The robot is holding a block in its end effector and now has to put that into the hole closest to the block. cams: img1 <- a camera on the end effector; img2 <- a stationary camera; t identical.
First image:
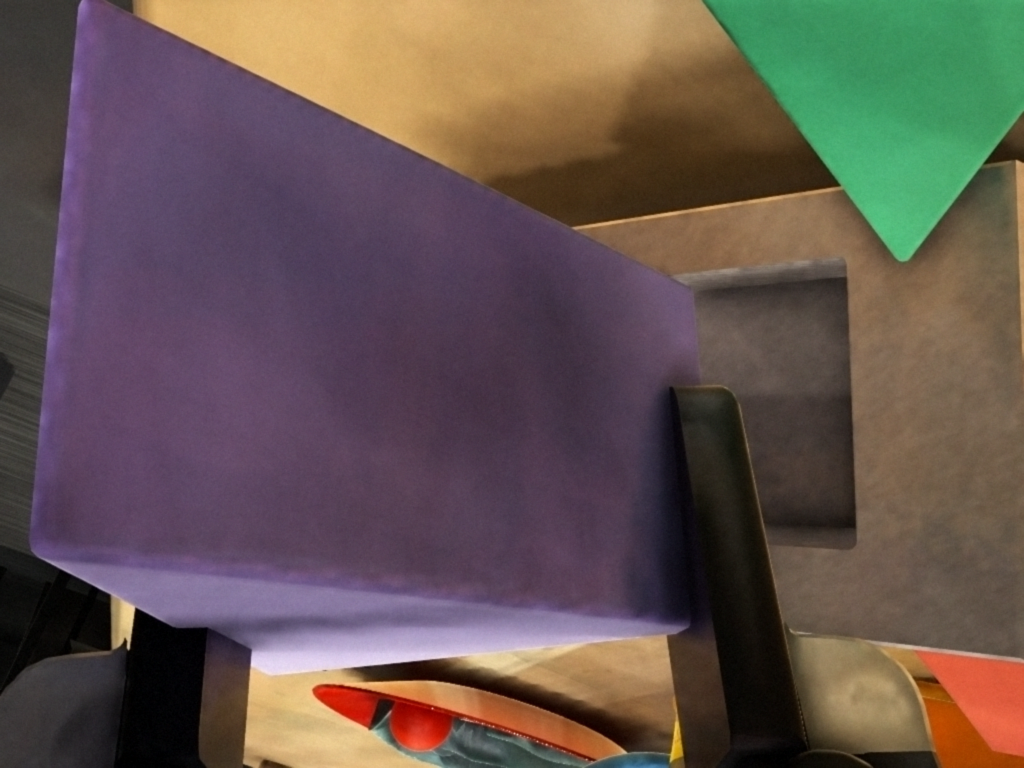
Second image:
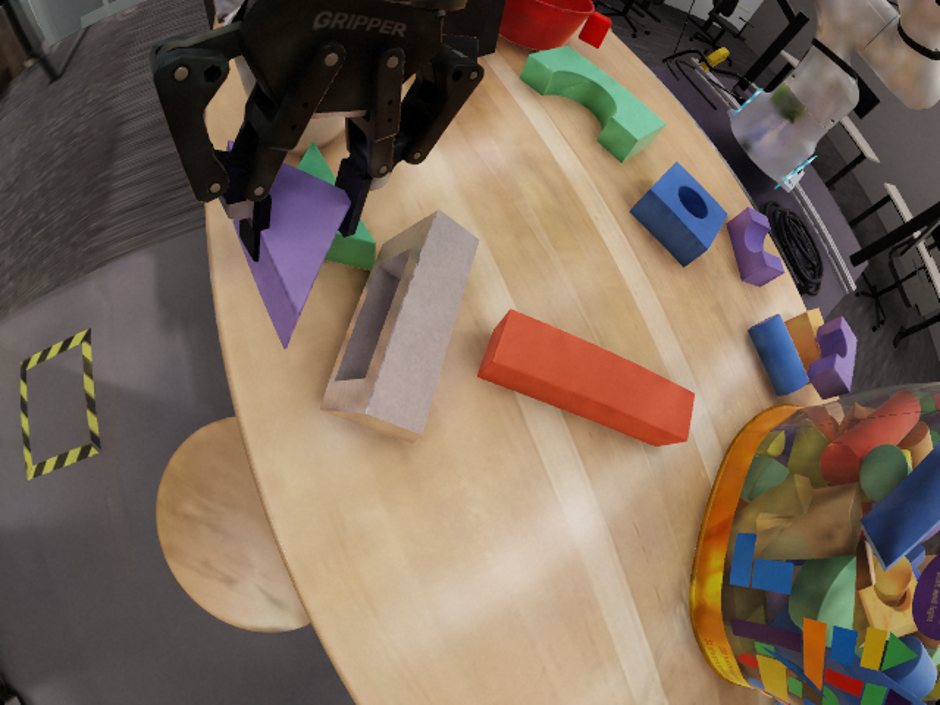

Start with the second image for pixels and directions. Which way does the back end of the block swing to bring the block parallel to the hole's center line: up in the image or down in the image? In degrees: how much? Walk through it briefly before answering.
Leading end at (319, 269)
50 mm back along its center line: (229, 229)
If it were straight, that would be at (231, 219)
The difference has a component of 9.4 px down in the image
At about 2.16 px/mm, that's 9.4 / 2.16 = 4.4 mm
Its back end leans asin(4.4 / 50) = 5° that way, so its leading end points up in the image
Answer: Up, 5°

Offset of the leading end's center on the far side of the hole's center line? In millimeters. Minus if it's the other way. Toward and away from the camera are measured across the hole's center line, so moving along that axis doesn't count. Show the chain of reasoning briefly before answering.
The second image: leading end at (319, 269), hole at (372, 314)
The first image: leading end at (459, 503), hole at (619, 407)
Let g be the gap along the axis, d the offset away from the second image's camera, and s the offset downward in the second image
s ≈ -7.0 mm
In the second image it looks 33.2 mm out along the axis: 0.94 g + 0.35 d + 0.01 s = 33.2
In the first image it looks 11.6 mm across the axis (down is positive): -0.92 d - 0.39 s = 11.6
Solving: g = 39.0 mm, d = -9.6 mm
Answer: -9.6

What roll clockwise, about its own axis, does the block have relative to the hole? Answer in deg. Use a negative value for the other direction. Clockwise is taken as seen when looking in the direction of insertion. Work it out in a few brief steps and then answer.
Across its leading end, its midline runs from (292, 335) to (344, 217)
Matched to the hole, that would run from (290, 339) to (348, 210)
So it's rolled about 11° counterclockwise
Answer: -11

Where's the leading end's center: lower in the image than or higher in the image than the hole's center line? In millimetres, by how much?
Higher, 7.0 mm

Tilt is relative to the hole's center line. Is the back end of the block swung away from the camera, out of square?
Yes

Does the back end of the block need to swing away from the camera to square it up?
No

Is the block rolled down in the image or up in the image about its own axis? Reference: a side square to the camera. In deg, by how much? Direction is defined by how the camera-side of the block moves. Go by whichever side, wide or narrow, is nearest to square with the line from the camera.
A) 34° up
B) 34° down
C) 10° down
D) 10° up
A

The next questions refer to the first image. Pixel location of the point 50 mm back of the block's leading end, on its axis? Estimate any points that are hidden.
(101, 437)

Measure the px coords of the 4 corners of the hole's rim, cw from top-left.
(440, 300), (847, 255), (856, 550), (446, 523)

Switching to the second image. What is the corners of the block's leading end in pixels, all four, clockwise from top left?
(356, 194), (286, 350), (299, 316), (334, 237)

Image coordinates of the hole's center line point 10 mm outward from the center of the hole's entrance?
(356, 306)

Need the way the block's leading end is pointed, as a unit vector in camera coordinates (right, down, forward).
[0.83, 0.37, 0.41]

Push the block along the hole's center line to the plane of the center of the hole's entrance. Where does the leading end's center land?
(384, 305)

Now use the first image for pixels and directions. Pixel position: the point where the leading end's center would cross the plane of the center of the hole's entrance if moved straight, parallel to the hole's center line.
(636, 483)

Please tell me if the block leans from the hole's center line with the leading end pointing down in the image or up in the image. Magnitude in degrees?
Down, 12°
